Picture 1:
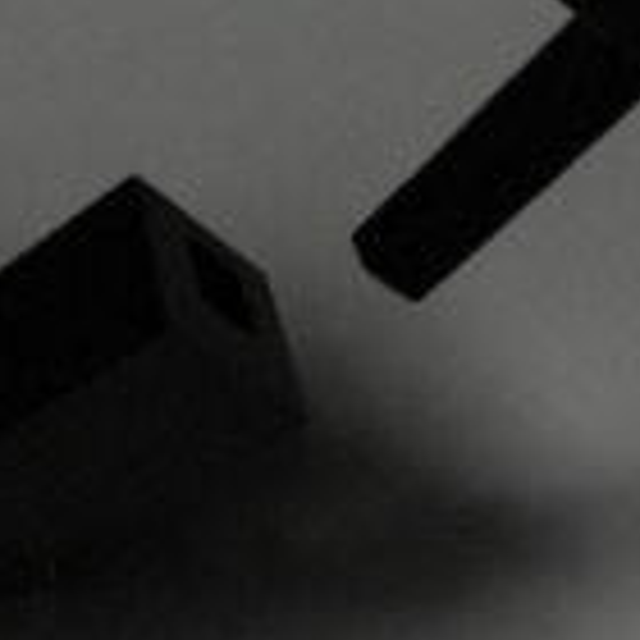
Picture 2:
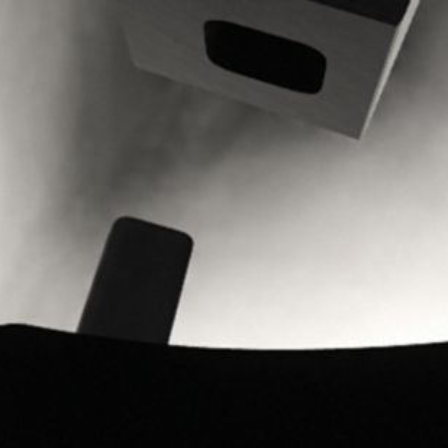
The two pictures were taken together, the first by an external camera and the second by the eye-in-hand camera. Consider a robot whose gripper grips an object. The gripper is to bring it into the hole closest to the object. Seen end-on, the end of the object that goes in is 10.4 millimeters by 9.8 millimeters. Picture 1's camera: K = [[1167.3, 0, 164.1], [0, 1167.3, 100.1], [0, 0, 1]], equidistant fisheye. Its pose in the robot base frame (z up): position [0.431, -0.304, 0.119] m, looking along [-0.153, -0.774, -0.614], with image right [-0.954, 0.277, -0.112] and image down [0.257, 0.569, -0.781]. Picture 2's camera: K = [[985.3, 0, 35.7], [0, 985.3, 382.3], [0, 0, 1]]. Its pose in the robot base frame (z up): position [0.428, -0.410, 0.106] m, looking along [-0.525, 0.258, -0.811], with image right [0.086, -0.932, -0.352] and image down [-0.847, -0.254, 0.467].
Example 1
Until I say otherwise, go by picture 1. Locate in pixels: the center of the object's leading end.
(381, 273)

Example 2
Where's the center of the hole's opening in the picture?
(222, 286)

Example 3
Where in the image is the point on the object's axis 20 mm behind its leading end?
(501, 159)

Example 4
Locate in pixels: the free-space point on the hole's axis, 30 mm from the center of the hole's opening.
(424, 150)

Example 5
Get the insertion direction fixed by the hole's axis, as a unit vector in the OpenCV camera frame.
[-0.76, 0.57, 0.31]

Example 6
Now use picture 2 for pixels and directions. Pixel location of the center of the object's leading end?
(150, 234)

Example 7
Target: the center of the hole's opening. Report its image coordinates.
(263, 58)

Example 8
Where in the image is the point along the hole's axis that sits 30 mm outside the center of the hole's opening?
(135, 369)

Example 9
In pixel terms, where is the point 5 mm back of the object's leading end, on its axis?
(136, 282)

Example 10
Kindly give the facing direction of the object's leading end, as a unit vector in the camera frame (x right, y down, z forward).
[0.29, -0.95, 0.11]

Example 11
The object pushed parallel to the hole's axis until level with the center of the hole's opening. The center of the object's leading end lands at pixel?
(215, 76)

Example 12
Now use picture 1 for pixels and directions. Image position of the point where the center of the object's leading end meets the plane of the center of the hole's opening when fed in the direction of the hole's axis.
(270, 344)

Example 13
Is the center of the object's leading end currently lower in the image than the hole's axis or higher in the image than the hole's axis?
Lower

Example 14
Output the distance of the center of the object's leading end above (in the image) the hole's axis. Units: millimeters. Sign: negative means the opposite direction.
-9.3

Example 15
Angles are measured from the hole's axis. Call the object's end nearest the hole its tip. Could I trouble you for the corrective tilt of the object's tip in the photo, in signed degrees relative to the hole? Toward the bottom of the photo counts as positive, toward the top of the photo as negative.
-10°

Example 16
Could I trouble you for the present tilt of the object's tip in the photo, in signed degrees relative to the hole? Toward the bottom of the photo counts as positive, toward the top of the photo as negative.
+10°

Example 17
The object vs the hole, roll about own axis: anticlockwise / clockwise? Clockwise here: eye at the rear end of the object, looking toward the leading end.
Clockwise

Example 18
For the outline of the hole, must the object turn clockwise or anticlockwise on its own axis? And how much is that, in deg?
13° anticlockwise

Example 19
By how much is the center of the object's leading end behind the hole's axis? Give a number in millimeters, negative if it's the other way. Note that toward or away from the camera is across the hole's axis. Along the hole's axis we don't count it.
3.2

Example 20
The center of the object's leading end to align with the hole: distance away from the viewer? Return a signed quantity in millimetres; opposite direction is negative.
-3.2

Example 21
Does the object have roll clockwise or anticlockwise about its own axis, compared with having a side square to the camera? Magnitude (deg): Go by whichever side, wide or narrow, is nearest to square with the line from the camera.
35° anticlockwise

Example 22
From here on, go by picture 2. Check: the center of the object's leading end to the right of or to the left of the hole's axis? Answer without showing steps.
Left

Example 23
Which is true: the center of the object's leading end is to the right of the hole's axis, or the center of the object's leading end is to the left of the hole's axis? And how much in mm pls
3.5 mm left

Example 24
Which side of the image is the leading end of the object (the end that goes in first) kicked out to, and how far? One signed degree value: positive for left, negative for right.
6°

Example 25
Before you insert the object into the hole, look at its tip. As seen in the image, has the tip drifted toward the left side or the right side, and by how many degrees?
The left side, 6 degrees
